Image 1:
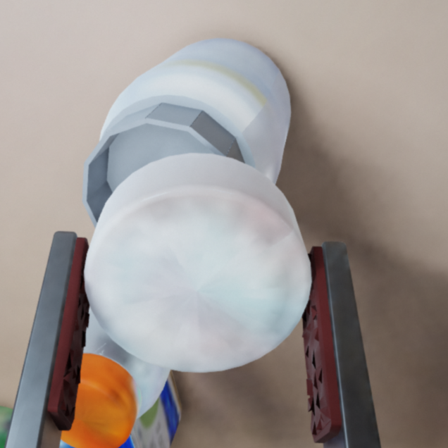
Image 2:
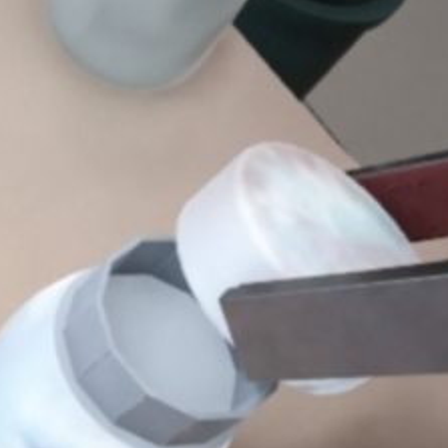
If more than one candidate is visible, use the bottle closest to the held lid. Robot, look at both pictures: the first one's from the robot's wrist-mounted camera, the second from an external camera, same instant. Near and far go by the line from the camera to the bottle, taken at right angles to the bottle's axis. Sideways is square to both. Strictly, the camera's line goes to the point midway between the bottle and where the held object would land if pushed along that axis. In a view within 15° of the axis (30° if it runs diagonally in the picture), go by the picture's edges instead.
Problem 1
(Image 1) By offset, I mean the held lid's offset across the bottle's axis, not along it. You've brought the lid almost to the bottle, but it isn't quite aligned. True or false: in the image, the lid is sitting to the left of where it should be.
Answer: False

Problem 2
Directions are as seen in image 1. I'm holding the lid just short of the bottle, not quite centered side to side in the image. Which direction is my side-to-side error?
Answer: Rightward.

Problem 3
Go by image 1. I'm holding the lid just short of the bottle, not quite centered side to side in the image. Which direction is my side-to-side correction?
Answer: Leftward.

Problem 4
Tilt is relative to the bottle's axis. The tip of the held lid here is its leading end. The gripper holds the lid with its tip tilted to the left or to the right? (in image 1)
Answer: The tip is tilted to the left.

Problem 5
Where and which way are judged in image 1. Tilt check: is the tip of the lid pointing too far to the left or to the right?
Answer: left
